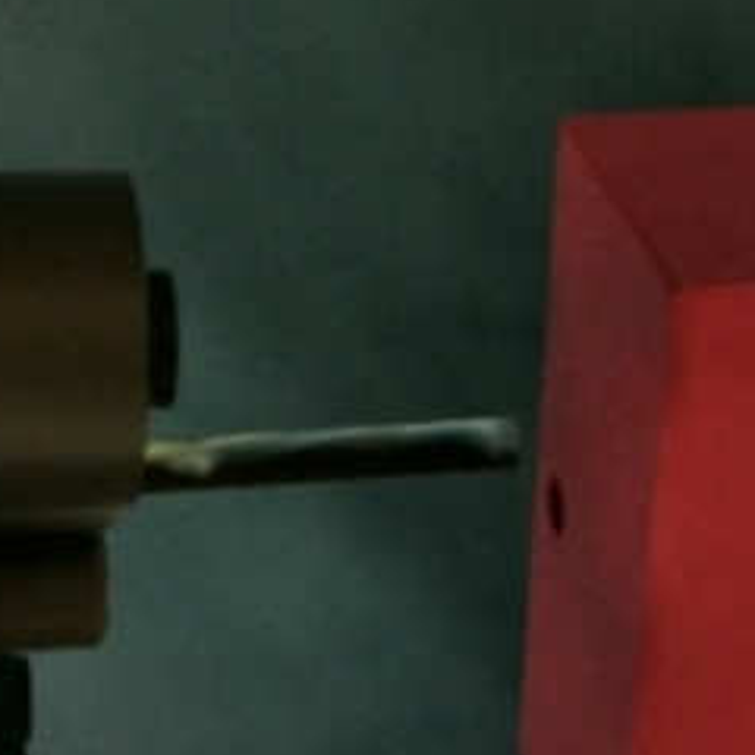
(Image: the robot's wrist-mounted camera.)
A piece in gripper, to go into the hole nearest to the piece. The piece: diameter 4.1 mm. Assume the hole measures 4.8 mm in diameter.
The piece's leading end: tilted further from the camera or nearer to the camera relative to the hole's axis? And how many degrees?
Further, 5°

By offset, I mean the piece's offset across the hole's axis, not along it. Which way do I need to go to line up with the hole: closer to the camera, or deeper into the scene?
Deeper into the scene.
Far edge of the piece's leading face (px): (503,444)
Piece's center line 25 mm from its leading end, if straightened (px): (185,466)
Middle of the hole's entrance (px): (555,506)
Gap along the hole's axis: 3.8 mm
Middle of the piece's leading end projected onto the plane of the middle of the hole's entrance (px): (559,440)
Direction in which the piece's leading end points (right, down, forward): [0.97, -0.06, 0.25]
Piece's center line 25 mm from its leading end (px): (190,464)
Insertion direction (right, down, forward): [0.99, -0.06, 0.16]
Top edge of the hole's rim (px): (553,474)

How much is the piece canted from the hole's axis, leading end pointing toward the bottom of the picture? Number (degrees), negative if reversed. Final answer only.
0
